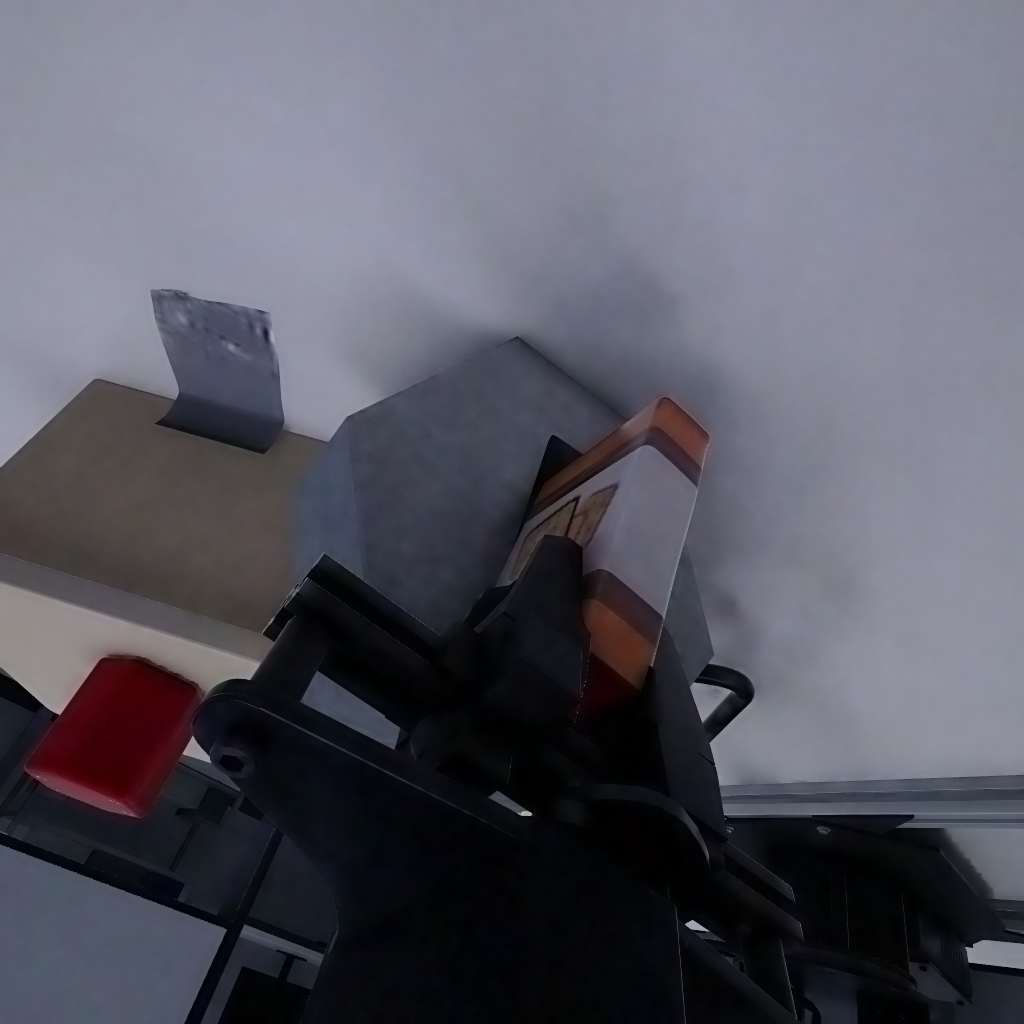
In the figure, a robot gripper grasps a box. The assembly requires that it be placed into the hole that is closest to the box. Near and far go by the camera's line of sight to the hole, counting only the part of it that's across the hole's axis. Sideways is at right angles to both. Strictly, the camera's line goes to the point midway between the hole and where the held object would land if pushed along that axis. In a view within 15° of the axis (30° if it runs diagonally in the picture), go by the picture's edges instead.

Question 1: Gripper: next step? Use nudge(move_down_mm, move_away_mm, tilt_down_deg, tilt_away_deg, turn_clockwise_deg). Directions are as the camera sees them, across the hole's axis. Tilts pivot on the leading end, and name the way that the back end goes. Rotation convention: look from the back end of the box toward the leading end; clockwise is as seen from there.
nudge(-7.2, 19.3, 0, 0, -6)
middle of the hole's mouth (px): (551, 547)
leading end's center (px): (521, 597)
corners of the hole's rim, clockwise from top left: (550, 430), (605, 469), (552, 694), (478, 652)
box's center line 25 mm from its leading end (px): (582, 563)
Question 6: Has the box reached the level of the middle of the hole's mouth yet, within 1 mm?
yes
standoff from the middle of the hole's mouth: 0.6 mm
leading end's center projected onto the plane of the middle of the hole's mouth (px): (520, 598)
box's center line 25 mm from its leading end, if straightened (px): (582, 562)
